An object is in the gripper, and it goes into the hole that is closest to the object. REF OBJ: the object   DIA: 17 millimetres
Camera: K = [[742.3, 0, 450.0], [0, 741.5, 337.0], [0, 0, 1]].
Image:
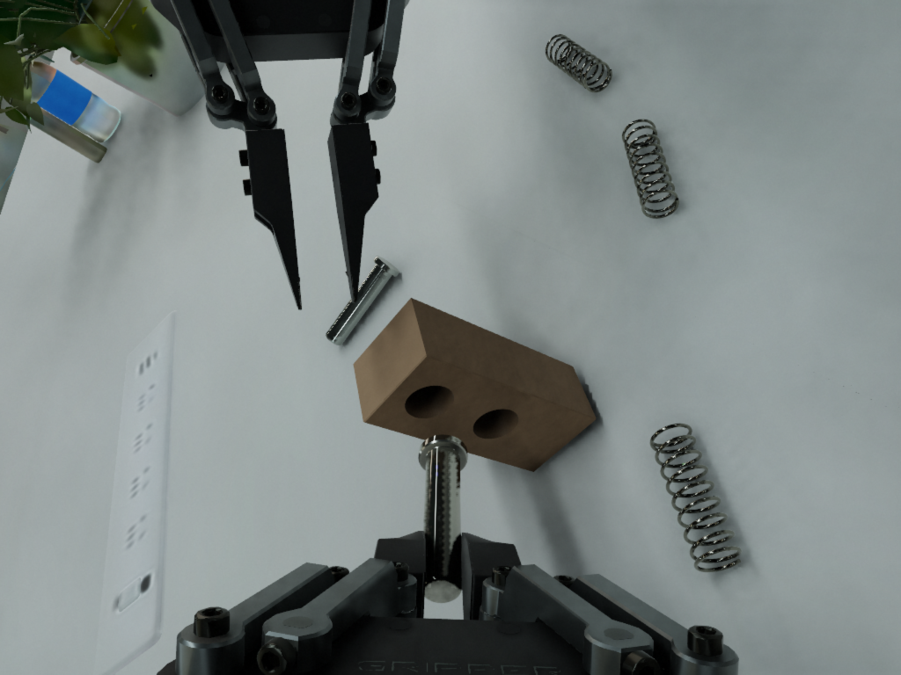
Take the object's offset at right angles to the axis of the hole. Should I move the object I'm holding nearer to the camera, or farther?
I should move it nearer.
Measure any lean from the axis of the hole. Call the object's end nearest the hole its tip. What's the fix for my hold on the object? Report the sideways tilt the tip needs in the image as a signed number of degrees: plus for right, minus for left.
-10°
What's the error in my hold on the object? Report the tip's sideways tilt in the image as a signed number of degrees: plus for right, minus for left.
10°
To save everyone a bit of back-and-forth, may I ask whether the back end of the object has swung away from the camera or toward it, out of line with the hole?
Toward
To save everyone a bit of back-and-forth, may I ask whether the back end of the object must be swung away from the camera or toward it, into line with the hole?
Away
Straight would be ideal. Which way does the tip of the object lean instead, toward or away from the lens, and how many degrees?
Away from the lens, 15°
